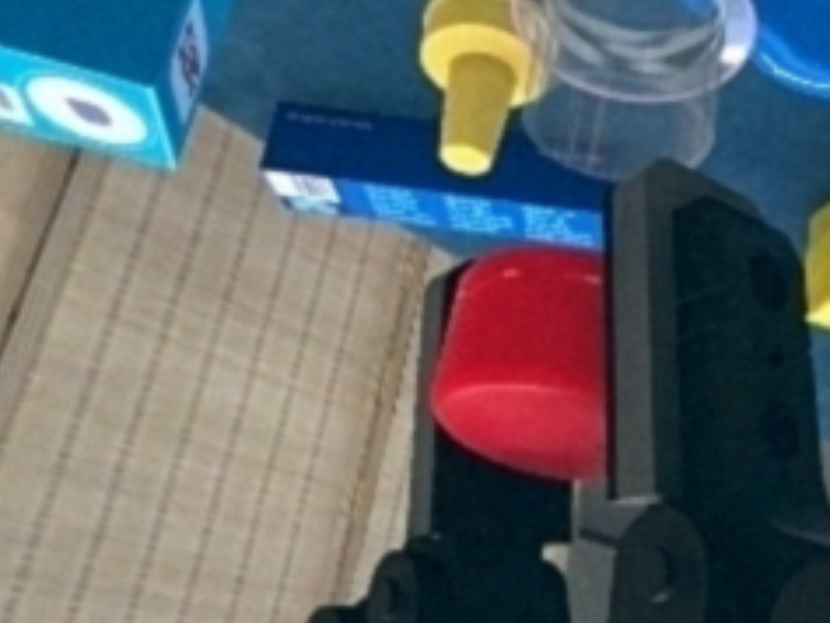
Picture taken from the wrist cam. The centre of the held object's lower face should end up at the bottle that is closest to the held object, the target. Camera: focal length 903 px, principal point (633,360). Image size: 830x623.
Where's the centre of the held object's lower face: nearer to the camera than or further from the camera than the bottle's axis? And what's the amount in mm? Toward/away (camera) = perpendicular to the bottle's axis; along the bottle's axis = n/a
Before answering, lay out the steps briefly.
Leading end at (578,316), bottle at (617,131)
Gap along the axis ≈ 23.8 mm
Pushed straight on, it lands at (602,155)
Its miss has a component of 26.4 px further from the camera
Scale that way ≈ 4.19 px/mm
Offset = 26.4 / 4.19 = 6.3 mm
Final answer: further, 6.3 mm

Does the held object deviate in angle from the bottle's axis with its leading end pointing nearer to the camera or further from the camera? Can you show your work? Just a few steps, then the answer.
If it were straight, the held object would be seen about 68° from end-on
It's seen about 60° from end-on
Its rear end leans 68 - 60 = 8° nearer to the camera, so its leading end points further from the camera
Final answer: further

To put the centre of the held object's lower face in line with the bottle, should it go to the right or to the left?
right
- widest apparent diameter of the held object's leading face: 244 px
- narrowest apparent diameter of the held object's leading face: 121 px
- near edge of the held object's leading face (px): (588,249)
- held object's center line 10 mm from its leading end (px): (563,386)
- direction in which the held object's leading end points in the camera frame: [0.16, -0.87, 0.47]
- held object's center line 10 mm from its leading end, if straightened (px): (567,391)
